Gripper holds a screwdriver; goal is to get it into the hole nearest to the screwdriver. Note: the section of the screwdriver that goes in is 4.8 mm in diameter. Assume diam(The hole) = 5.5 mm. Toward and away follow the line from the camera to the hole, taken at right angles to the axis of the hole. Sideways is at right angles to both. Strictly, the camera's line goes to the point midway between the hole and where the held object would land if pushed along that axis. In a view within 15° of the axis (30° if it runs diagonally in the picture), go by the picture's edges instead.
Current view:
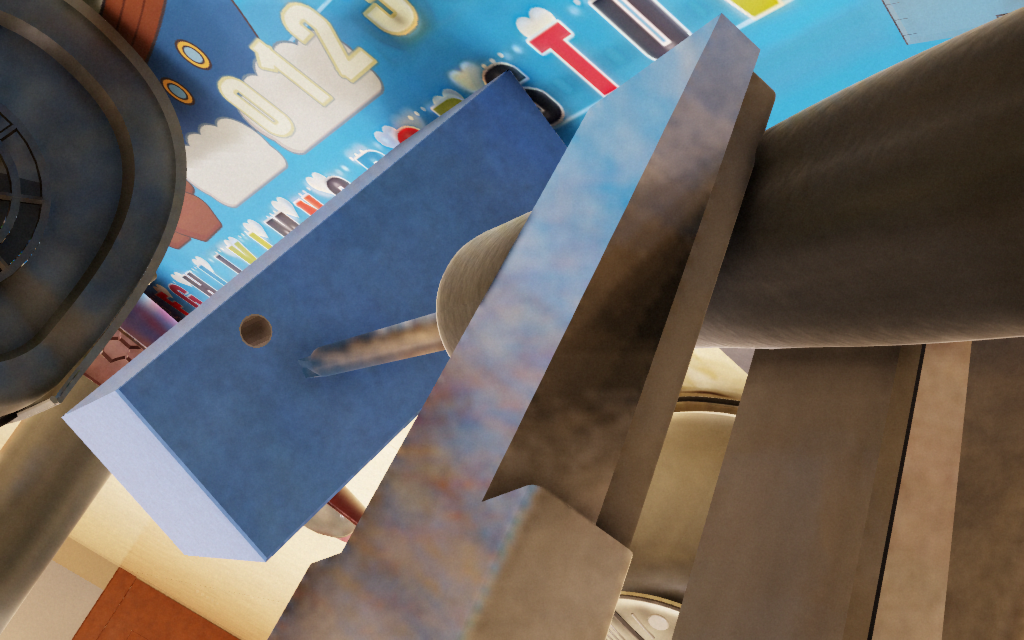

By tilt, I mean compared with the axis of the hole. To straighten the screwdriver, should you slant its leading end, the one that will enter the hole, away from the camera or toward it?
toward

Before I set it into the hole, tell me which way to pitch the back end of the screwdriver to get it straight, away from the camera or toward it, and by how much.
Away from the camera by 2°

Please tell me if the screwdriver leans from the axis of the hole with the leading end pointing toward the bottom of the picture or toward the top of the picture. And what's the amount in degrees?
up, 1°
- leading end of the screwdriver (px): [303, 366]
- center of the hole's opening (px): [256, 330]
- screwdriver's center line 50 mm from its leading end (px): [422, 336]
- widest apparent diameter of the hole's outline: 32 px
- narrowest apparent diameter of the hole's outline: 29 px
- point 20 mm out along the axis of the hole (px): [292, 313]
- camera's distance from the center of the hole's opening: 21.7 cm
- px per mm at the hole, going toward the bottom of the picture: 5.7
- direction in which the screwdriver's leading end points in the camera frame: [-0.46, 0.11, 0.88]
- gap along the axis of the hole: 16.3 mm
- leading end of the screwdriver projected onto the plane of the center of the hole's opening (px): [273, 377]
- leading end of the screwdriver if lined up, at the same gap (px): [285, 317]
